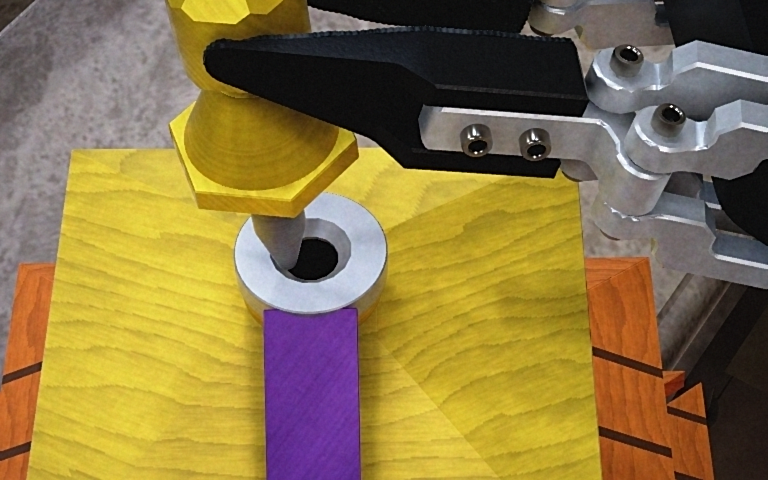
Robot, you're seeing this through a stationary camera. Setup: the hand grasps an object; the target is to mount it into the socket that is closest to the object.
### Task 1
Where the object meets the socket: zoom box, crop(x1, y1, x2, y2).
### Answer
crop(160, 140, 390, 370)
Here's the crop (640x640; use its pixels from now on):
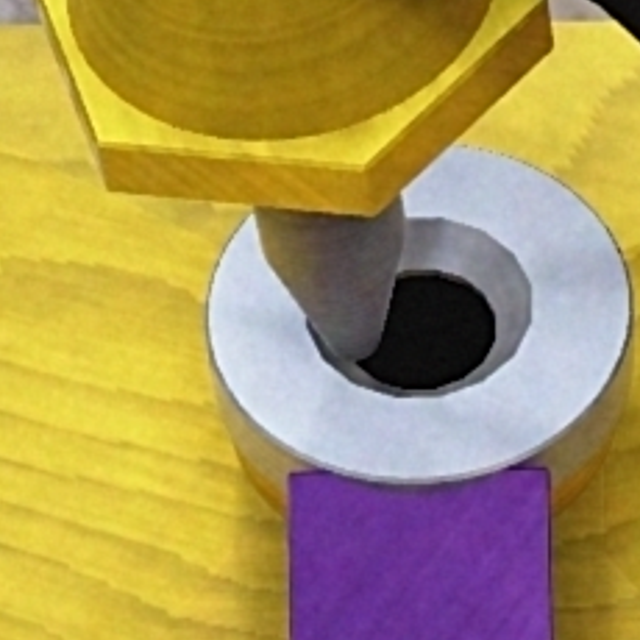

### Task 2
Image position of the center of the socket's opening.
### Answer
[419, 306]

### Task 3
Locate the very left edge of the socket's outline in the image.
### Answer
[313, 314]

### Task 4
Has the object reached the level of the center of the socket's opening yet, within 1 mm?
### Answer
yes

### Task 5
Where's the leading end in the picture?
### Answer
[354, 340]

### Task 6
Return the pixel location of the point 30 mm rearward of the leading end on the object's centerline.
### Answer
[298, 57]

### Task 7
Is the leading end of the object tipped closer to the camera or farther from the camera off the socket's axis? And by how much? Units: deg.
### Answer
closer, 1°

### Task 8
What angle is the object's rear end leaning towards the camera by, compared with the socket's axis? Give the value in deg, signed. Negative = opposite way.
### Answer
-1

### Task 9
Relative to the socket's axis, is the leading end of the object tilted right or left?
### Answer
right

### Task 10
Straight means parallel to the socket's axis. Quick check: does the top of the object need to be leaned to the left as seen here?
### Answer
No.

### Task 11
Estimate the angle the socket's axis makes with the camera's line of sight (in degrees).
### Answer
37°

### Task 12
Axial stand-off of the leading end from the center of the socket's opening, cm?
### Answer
0.07 cm

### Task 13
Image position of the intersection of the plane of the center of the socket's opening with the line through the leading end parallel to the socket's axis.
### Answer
[355, 346]

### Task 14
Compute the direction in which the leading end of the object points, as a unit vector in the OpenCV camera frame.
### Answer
[0.08, 0.62, 0.78]

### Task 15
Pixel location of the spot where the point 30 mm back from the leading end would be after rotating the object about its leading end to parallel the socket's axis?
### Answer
[330, 61]

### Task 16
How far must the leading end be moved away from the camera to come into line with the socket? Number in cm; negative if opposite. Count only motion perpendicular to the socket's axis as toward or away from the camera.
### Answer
0.30

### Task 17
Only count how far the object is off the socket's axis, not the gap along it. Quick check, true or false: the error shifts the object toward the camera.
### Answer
True
